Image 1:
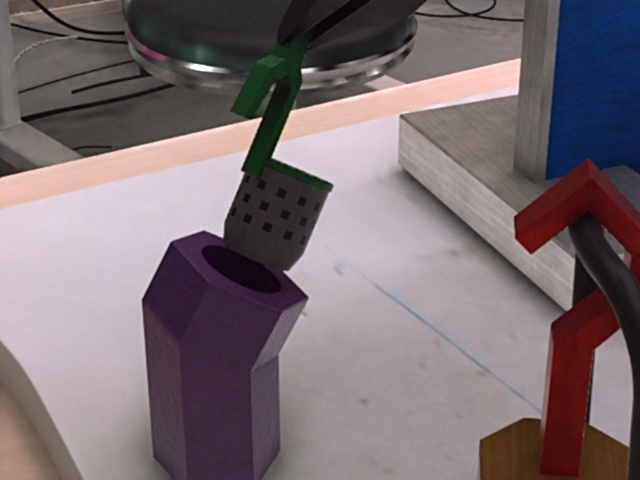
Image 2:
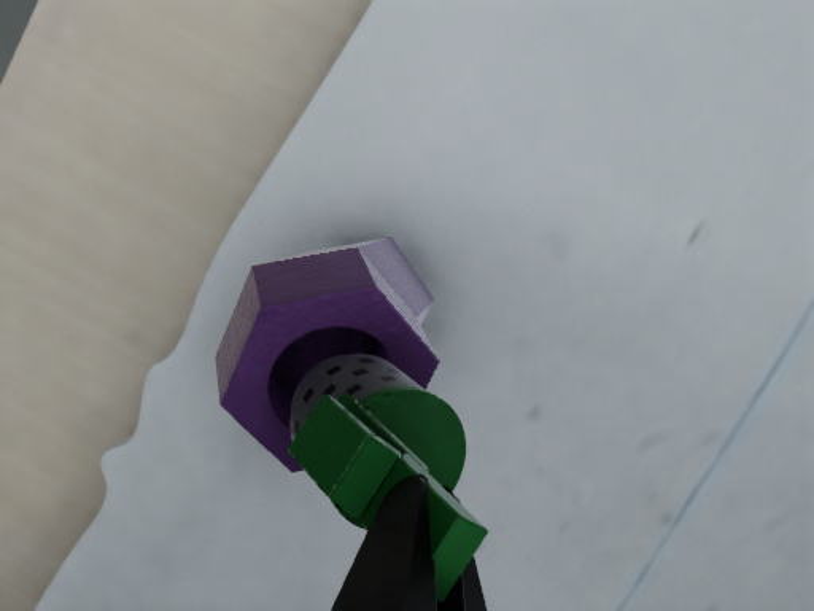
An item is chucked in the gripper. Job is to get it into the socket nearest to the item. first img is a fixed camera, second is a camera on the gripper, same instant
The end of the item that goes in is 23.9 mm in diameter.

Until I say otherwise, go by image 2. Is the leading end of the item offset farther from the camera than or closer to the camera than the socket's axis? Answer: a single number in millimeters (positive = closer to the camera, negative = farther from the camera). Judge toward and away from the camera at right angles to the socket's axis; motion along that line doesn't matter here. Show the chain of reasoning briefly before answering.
Image 2: leading end at (341, 405), socket at (332, 384)
Image 1: leading end at (255, 257), socket at (241, 268)
Let g be the gap along the axis, d the offset away from image 2's camera, and s the offset to the right in image 2
s ≈ 0.4 mm
In image 2 it looks 4.2 mm out along the axis: 0.53 g + 0.85 d = 4.2
In image 1 it looks 4.6 mm out along the axis: 0.94 g - 0.04 d + 0.33 s = 4.6
Solving: g = 4.8 mm, d = 1.9 mm
Answer: -1.9
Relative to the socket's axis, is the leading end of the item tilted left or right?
left
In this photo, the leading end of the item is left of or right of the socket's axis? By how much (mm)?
0.4 mm right
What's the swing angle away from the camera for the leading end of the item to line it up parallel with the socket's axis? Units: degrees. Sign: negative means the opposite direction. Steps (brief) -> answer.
Leading end at (341, 405)
50 mm back along its center line: (461, 525)
If it were straight, that would be at (400, 588)
The difference has a component of 31.2 px closer to the camera
At about 5.28 px/mm, that's 31.2 / 5.28 = 5.9 mm
Its tail end leans asin(5.9 / 50) = 7° that way, so its leading end points farther from the camera
Answer: -7
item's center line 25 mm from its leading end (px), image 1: (289, 175)
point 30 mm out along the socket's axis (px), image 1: (289, 177)
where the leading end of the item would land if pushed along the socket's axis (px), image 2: (337, 392)
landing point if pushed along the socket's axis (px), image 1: (248, 272)
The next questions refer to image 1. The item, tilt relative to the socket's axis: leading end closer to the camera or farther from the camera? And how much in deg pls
13° closer
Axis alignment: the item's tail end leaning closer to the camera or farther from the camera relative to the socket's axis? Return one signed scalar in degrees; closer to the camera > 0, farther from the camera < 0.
-13
